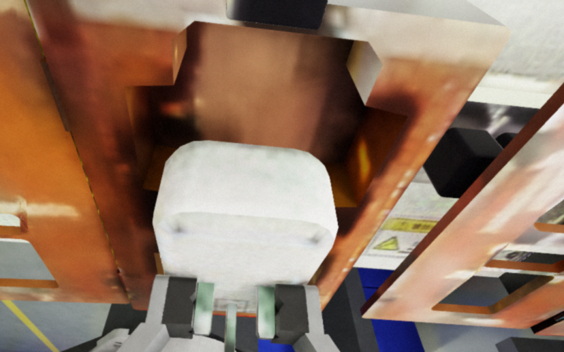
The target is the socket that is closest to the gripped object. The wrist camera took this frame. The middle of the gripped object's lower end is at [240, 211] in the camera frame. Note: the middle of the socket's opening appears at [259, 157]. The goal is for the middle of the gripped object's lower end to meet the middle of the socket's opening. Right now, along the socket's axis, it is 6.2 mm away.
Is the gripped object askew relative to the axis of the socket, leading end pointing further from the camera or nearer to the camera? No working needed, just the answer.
Nearer
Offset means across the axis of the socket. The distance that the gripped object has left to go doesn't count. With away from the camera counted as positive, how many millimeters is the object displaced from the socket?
23.2 mm
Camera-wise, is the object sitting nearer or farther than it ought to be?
farther
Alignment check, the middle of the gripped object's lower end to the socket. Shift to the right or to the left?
Right
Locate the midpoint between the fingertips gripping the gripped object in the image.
[236, 283]
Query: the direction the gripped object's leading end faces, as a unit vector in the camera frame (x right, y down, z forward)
[0.03, -0.82, 0.57]
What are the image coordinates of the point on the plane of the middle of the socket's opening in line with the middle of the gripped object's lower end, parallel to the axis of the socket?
[240, 200]
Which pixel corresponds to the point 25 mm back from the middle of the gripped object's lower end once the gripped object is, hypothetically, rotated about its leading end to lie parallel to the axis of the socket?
[238, 262]
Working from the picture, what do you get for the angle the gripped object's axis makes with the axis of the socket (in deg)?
6
